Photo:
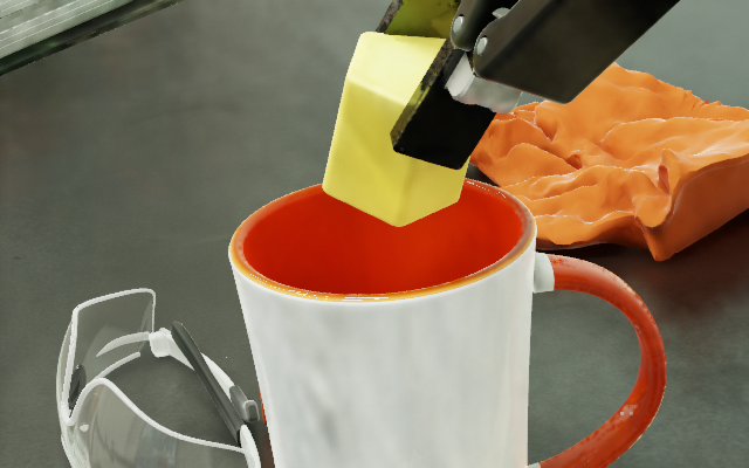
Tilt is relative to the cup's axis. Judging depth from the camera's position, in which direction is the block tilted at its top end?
Toward the camera's position
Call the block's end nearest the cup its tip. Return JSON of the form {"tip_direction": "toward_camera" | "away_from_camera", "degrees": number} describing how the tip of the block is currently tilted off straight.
{"tip_direction": "away_from_camera", "degrees": 14.1}
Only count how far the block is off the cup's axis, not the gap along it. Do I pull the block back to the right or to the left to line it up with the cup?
left
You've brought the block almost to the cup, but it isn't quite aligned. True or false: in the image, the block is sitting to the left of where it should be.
False
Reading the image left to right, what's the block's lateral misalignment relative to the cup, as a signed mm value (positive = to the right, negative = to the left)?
+3.0 mm
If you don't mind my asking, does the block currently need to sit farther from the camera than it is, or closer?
farther
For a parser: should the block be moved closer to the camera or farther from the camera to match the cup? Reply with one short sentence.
It should be moved farther from the camera.
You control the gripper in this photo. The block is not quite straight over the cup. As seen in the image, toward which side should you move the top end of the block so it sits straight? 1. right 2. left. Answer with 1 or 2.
2
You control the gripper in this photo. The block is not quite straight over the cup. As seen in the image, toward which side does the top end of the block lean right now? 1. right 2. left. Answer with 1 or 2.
1
